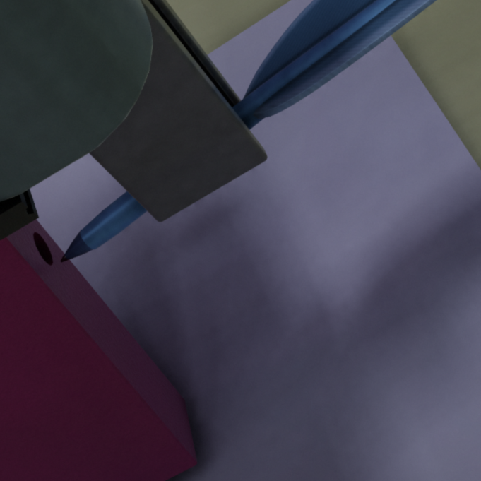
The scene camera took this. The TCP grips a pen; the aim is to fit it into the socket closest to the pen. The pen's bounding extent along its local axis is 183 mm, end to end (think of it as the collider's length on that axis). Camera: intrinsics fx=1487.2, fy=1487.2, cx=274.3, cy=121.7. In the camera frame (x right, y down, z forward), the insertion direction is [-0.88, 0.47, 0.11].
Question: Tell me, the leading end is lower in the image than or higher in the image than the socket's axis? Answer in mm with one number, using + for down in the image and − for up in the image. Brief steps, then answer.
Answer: Leading end at (61, 261), socket at (43, 248)
Gap along the axis ≈ 2.6 mm
Pushed straight in, it lands at (51, 266)
Its miss has a component of 19.7 px down in the image
Scale that way ≈ 4.13 px/mm
Offset = 19.7 / 4.13 = 4.8 mm
Answer: 4.8

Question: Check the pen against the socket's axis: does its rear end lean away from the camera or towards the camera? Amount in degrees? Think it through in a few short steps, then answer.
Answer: If it were straight, the pen would be seen about 74° from end-on
It's seen about 67° from end-on
Its rear end leans 74 - 67 = 7° towards the camera, so its leading end points away from the camera
Answer: towards, 7°

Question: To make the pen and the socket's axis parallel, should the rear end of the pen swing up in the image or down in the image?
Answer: down
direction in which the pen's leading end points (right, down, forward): [-0.76, 0.61, 0.22]
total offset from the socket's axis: 4.8 mm
